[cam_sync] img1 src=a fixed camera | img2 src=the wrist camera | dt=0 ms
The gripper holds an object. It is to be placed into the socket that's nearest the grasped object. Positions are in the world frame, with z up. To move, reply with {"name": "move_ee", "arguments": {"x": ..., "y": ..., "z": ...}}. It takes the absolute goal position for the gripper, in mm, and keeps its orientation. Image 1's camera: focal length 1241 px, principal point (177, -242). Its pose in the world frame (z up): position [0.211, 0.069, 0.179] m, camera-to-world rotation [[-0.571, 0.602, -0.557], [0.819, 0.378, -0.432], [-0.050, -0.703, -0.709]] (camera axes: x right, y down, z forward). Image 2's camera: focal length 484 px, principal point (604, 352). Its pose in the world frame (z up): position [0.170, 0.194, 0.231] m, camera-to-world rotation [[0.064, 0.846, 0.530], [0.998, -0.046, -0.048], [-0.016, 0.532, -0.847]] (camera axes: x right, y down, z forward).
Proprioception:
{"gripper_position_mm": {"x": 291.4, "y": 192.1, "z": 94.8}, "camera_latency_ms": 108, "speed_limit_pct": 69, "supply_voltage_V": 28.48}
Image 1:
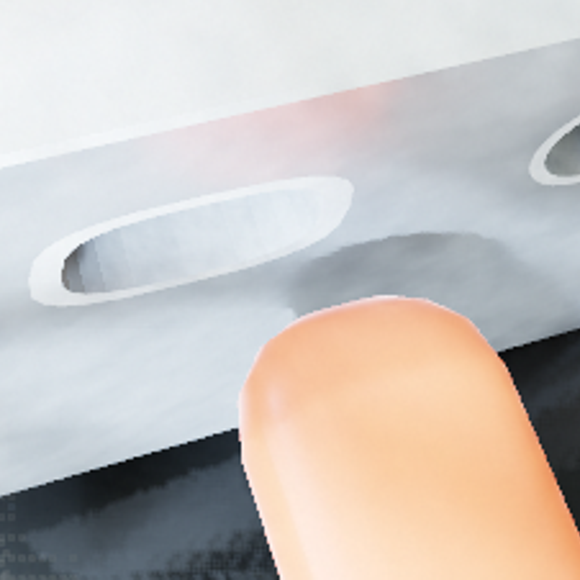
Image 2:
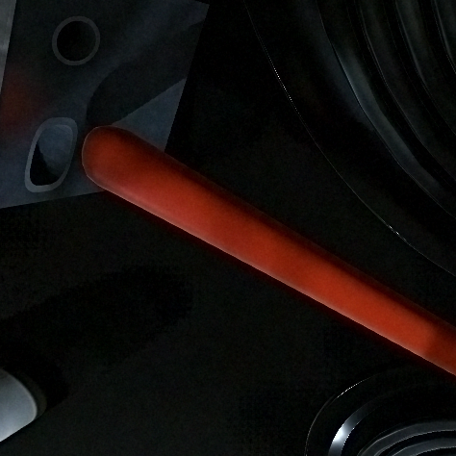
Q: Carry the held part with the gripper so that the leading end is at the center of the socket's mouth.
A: {"name": "move_ee", "arguments": {"x": 293.0, "y": 182.2, "z": 96.6}}
